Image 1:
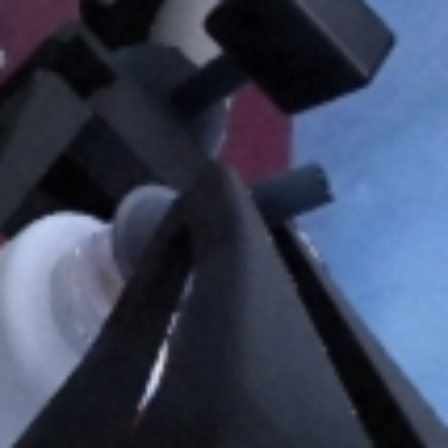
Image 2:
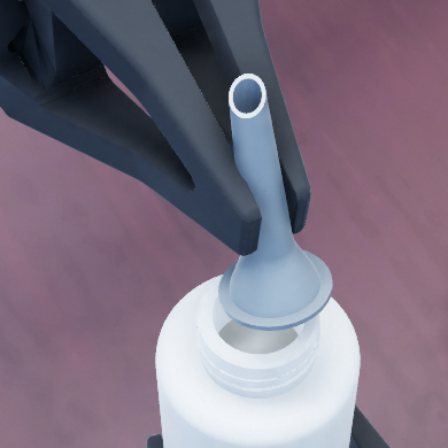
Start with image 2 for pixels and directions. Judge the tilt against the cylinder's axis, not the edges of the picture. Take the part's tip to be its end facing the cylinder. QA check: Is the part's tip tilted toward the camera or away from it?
The tip is tilted 12.8° toward the camera.
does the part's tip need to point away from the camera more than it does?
yes
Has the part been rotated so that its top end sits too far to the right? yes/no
no
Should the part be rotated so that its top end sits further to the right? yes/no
yes
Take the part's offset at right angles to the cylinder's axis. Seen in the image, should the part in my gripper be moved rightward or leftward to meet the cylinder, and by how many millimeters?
Leftward, 3 mm
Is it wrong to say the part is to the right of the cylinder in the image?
No
